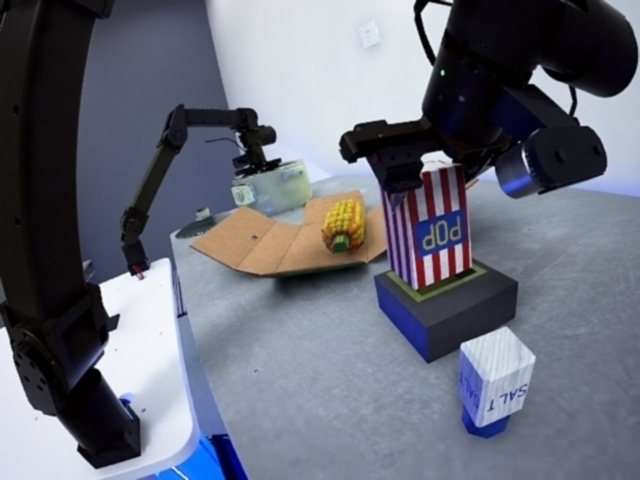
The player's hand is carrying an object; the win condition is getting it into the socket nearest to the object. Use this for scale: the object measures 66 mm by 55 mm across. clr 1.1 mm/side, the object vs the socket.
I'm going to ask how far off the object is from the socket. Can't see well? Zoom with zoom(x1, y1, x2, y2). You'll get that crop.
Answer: zoom(370, 180, 540, 350)
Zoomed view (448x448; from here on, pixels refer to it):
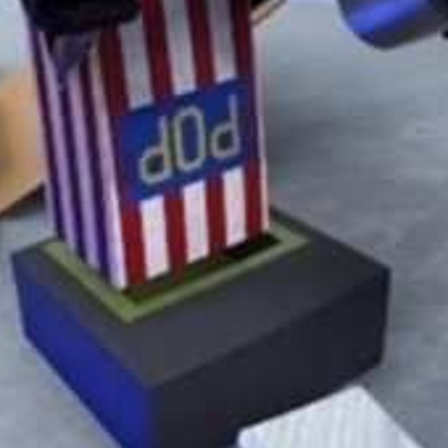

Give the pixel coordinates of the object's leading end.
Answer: x=157, y=232

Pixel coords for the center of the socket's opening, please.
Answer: x=172, y=244

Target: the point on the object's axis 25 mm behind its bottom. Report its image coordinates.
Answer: x=152, y=171

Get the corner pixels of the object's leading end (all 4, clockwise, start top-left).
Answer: x=50, y=233, x=186, y=185, x=268, y=230, x=119, y=290

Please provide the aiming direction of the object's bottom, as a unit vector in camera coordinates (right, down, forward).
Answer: [0.21, 0.92, 0.32]

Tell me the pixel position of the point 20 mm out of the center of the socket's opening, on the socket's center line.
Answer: x=168, y=198

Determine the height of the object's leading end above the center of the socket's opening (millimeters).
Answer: 10

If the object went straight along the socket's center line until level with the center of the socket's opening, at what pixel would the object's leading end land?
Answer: x=159, y=254

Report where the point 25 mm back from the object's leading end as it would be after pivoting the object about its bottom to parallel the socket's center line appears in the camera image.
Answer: x=151, y=172

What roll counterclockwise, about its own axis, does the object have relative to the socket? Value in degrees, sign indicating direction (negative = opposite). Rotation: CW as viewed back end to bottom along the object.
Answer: 0

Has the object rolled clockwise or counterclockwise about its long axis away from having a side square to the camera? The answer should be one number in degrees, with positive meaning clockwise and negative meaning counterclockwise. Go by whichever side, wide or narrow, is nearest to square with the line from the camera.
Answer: -31

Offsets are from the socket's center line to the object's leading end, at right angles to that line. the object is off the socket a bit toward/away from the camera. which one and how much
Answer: toward, 7 mm
